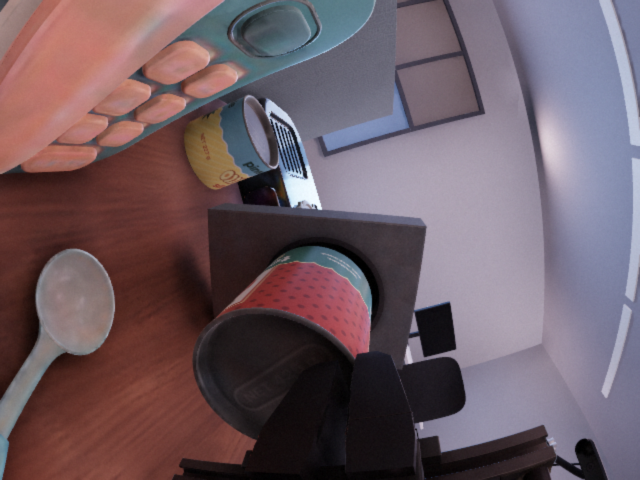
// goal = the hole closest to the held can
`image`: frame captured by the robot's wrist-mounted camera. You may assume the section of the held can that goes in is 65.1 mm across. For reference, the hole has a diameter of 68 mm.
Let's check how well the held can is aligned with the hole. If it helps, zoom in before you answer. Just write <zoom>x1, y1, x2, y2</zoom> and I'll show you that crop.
<zoom>180, 140, 440, 400</zoom>
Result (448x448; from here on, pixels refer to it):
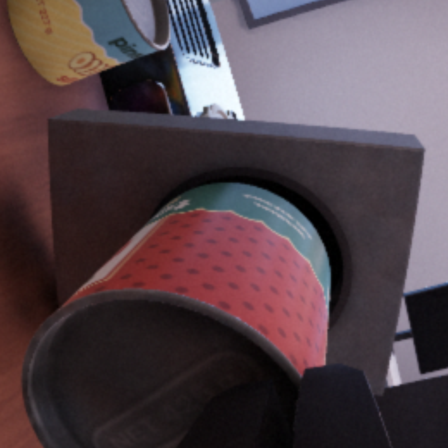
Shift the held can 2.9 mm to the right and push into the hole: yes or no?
Yes. It's already straight, so go ahead.
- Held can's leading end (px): [232, 276]
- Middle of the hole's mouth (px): [243, 272]
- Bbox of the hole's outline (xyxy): [148, 176, 342, 355]
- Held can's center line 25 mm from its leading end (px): [216, 310]
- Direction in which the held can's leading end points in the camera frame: [0.17, -0.23, 0.96]
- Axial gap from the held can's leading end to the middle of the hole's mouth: 5.1 mm
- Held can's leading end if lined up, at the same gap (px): [241, 278]
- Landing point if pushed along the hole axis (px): [235, 269]
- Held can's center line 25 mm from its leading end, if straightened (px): [217, 311]
